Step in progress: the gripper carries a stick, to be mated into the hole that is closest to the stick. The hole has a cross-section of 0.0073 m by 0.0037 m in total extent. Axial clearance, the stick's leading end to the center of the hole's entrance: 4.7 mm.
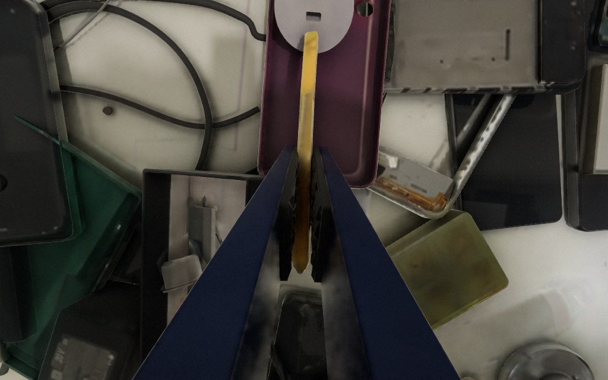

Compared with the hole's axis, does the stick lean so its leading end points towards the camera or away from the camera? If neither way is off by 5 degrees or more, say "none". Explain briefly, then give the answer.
Leading end at (311, 33)
50 mm back along its center line: (306, 125)
If it were straight, that would be at (304, 123)
The difference has a component of 1.9 px away from the camera
At about 1.32 px/mm, that's 1.9 / 1.32 = 1.4 mm
Its rear end leans asin(1.4 / 50) = 2° that way, so its leading end points towards the camera
=> none

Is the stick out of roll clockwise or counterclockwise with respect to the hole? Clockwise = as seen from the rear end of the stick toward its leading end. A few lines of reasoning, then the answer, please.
Across its leading end, its midline runs from (305, 35) to (317, 32)
Matched to the hole, that would run from (305, 33) to (318, 34)
So it's rolled about 17° counterclockwise
=> Counterclockwise

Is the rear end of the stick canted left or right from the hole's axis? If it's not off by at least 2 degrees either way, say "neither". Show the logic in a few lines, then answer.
Leading end at (311, 33)
50 mm back along its center line: (306, 125)
If it were straight, that would be at (304, 123)
The difference has a component of 2.1 px right
At about 2.29 px/mm, that's 2.1 / 2.29 = 0.9 mm
Its rear end leans asin(0.9 / 50) = 1° that way, so its leading end points left
=> neither

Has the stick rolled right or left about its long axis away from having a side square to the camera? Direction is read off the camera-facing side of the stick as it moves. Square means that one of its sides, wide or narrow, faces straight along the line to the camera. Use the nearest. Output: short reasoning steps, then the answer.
Across its leading end, its midline runs from (305, 35) to (317, 32)
Square to the camera, that would run from (305, 33) to (318, 34)
So it's rolled about 17° left
=> Left

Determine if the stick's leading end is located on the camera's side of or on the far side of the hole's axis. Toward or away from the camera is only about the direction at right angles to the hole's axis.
Far side

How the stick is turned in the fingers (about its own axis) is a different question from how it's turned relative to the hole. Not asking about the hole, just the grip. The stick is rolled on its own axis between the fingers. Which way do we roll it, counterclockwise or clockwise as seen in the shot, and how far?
Clockwise, 17°

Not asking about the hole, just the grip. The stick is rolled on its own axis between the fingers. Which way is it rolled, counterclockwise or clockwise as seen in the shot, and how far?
Counterclockwise, 17°

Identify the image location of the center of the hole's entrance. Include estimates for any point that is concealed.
(313, 16)

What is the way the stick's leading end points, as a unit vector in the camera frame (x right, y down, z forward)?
[0.05, -0.98, 0.20]

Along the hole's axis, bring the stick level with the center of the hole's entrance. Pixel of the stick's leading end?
(312, 26)
